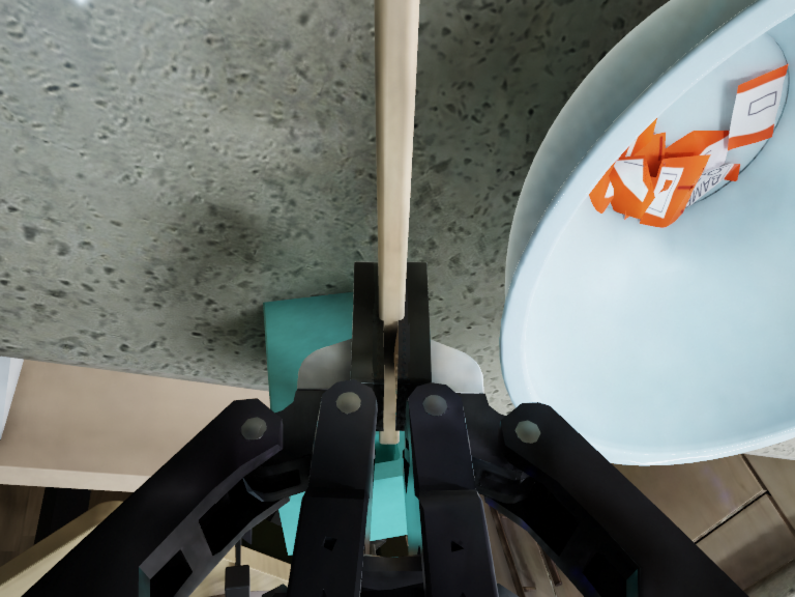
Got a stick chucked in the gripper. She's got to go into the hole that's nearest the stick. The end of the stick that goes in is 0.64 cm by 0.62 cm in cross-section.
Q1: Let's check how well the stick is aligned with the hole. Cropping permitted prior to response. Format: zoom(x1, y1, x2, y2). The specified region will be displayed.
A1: zoom(320, 370, 470, 520)
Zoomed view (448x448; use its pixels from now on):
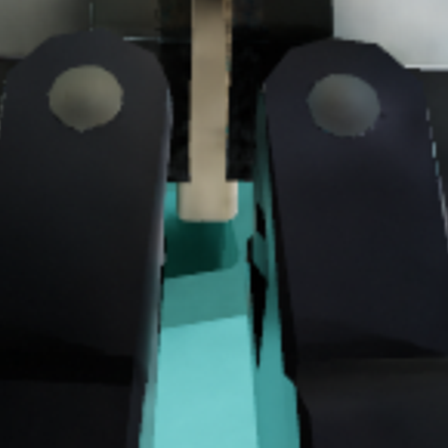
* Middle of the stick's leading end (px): (206, 195)
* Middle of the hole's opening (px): (184, 232)
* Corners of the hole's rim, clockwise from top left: (129, 198), (223, 184), (242, 267), (144, 282)
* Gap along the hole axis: 9 mm
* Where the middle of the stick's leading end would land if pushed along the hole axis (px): (204, 244)

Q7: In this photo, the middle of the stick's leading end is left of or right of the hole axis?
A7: Right

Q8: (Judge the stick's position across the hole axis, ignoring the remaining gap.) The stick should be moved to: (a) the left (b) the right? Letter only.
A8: a

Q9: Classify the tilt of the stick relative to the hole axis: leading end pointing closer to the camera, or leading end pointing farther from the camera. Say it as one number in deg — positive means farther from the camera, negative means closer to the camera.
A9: 7

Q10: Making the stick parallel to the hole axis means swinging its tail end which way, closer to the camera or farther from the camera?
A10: Farther

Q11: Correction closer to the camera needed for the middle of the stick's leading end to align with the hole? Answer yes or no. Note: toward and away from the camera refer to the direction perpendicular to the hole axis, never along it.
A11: No
